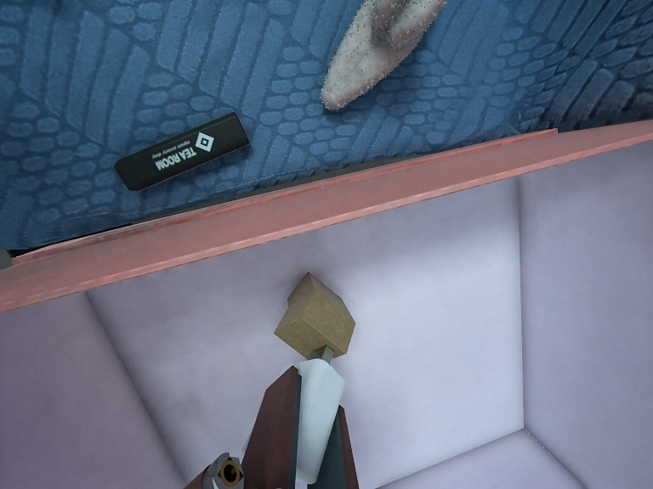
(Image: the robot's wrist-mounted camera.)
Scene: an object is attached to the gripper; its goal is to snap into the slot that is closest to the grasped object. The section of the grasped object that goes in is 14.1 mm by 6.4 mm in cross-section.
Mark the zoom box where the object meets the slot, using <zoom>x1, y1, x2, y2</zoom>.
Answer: <zoom>270, 330, 370, 430</zoom>
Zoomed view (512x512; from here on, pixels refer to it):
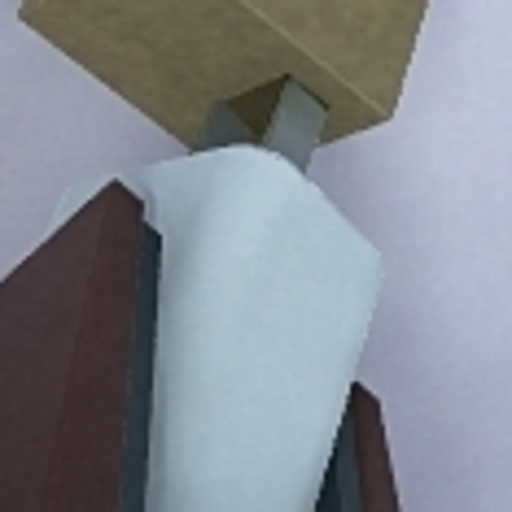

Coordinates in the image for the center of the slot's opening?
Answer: [273, 106]

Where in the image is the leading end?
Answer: [269, 106]

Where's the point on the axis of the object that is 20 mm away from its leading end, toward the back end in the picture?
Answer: [207, 258]

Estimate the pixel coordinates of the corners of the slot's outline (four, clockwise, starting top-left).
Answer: [216, 104], [288, 73], [332, 108], [258, 137]

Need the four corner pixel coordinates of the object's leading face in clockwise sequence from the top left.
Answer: [212, 99], [295, 77], [328, 113], [245, 133]

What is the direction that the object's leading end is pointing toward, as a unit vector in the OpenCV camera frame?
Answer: [0.33, -0.53, 0.78]

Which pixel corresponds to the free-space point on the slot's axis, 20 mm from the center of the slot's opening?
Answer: [213, 261]

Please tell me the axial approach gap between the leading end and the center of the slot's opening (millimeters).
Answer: 1.3

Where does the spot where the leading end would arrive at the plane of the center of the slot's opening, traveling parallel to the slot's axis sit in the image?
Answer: [272, 97]

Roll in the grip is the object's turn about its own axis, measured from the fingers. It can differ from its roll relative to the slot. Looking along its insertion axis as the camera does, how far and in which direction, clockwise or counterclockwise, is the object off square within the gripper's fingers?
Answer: It's 7.1° clockwise off square in the fingers.

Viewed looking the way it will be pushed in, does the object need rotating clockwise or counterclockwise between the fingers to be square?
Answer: counterclockwise

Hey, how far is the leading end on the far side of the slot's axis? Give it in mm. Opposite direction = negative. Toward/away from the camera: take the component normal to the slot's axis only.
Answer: -1.9

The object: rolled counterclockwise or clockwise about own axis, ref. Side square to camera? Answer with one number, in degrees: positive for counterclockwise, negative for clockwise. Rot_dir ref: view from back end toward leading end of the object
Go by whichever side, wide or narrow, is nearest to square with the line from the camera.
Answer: -35.7
